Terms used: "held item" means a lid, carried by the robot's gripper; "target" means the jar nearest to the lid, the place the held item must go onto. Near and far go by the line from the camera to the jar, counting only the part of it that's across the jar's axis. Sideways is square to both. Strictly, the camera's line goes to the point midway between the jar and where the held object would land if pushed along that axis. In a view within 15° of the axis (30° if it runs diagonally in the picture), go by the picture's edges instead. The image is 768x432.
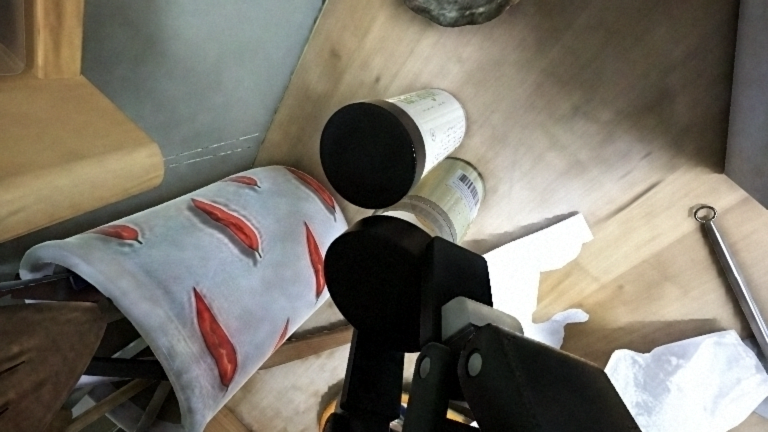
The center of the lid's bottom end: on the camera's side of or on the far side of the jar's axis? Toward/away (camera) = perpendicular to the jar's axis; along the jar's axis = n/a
camera's side

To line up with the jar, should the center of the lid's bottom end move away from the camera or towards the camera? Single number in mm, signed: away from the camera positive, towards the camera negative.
19.8

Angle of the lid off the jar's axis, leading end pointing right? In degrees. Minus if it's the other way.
3

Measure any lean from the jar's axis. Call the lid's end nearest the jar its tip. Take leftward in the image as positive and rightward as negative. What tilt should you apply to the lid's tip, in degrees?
3°

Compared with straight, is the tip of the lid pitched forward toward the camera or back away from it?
The tip is pitched forward toward the camera.

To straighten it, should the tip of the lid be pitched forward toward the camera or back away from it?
The tip should be pitched back away from the camera.
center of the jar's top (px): [402, 250]
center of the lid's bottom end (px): [396, 276]
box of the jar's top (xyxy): [362, 207, 446, 289]
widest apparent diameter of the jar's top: 93 px
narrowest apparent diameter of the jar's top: 74 px
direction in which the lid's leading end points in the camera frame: [0.51, -0.42, 0.75]
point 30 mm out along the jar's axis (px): [376, 281]
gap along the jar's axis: 42.4 mm
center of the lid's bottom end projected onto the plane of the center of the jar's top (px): [431, 230]
